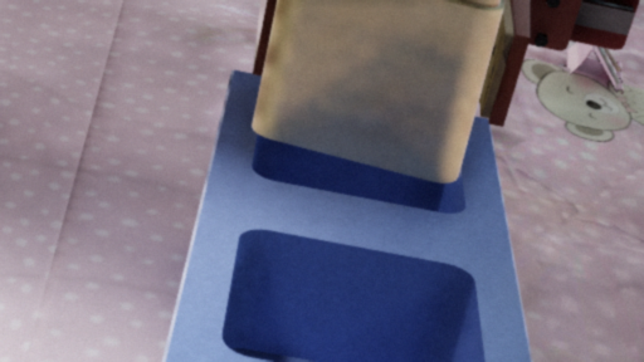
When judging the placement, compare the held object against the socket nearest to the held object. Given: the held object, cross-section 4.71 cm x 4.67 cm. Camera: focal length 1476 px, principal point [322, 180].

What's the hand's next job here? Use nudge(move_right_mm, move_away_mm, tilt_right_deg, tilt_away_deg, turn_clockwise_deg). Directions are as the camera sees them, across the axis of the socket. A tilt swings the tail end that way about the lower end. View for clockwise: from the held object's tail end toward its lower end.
nudge(0.0, 0.0, 0, -1, -8)

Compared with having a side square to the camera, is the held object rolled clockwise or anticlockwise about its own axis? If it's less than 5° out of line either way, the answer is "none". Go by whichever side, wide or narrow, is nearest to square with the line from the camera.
none

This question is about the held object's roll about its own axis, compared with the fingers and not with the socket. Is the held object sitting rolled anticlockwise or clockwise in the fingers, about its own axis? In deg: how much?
Clockwise, 8°

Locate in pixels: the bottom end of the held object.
[365, 124]

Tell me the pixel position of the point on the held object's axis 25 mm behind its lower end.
[389, 23]

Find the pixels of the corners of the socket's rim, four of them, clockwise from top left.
[264, 92], [456, 129], [467, 217], [249, 176]

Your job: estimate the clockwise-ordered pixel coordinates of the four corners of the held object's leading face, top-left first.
[287, 67], [472, 115], [455, 188], [246, 134]

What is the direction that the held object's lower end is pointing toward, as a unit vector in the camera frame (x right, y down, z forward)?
[-0.20, 0.89, 0.41]

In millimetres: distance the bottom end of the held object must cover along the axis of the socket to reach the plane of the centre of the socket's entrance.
7.1 mm

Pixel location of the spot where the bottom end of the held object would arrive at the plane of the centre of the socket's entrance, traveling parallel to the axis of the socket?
[359, 151]
